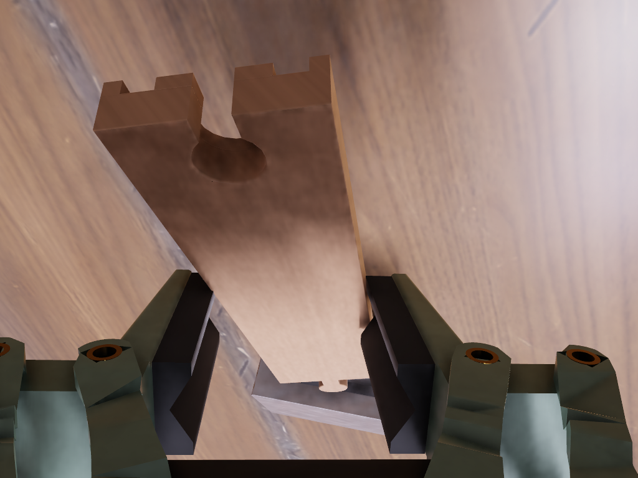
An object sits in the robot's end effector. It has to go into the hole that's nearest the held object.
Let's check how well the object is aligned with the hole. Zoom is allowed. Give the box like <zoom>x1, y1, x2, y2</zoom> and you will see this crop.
<zoom>180, 180, 450, 450</zoom>
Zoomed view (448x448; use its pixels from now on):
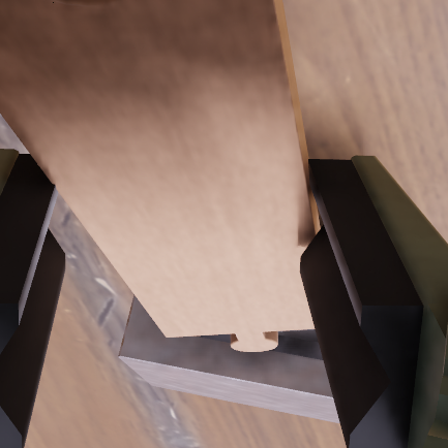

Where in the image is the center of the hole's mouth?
(253, 323)

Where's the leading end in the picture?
(256, 330)

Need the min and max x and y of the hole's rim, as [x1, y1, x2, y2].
[174, 288, 334, 361]

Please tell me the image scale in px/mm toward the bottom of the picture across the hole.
3.9

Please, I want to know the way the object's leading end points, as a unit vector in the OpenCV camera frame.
[0.14, 0.49, 0.86]

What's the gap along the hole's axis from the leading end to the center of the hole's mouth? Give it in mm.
Hard to tell from nearly end-on: probably 0 to 23 mm. A look from the side would help.

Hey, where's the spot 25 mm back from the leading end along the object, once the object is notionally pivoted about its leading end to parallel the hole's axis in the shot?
(245, 305)

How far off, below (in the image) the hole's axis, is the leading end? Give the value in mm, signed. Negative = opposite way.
3.4

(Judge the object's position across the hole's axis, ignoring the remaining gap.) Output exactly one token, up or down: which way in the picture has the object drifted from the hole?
down

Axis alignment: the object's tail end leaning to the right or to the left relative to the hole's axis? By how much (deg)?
1° left

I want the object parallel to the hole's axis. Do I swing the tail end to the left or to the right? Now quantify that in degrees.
1° right

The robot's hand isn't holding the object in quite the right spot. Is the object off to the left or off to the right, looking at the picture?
It's off to the right.

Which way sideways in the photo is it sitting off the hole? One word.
right

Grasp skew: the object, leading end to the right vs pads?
Yes

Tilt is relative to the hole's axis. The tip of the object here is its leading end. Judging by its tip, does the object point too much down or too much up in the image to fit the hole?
down

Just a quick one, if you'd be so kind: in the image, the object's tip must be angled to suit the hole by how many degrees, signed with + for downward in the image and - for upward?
-3°

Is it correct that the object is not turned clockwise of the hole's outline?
Yes

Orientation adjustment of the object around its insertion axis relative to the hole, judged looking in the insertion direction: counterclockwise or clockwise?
clockwise
